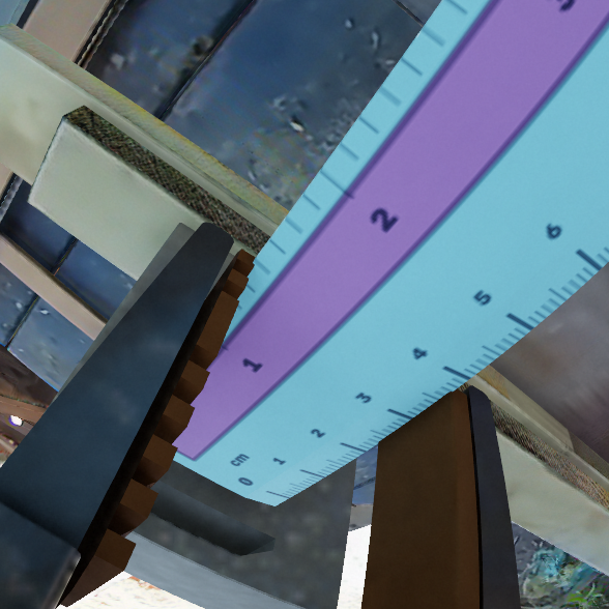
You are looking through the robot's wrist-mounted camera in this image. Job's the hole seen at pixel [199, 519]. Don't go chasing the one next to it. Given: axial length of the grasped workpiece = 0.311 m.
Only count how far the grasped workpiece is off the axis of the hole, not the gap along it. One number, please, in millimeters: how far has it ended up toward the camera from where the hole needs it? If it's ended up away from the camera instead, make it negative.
+5 mm
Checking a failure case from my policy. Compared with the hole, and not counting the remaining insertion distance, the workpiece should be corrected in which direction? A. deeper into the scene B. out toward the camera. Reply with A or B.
A
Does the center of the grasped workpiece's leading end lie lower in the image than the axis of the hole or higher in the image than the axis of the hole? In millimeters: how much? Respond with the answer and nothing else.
7 mm higher
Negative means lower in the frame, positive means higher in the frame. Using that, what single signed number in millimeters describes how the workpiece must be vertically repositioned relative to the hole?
-7 mm
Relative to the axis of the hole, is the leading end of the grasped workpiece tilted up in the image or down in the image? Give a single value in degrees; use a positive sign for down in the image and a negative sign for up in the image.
-2.0
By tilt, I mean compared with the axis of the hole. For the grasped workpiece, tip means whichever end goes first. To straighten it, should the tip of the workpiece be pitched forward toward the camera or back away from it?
The tip should be pitched forward toward the camera.
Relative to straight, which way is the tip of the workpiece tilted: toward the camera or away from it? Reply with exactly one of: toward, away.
away
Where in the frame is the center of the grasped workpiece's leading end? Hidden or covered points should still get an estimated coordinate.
(203, 470)
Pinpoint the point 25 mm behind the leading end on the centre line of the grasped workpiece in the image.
(281, 405)
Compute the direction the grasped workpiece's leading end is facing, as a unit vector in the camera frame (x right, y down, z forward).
[-0.44, 0.65, 0.62]
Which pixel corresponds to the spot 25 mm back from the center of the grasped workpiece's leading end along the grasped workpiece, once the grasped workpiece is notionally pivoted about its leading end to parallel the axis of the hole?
(284, 394)
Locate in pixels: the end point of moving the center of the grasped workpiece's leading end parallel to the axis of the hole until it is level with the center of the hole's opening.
(160, 508)
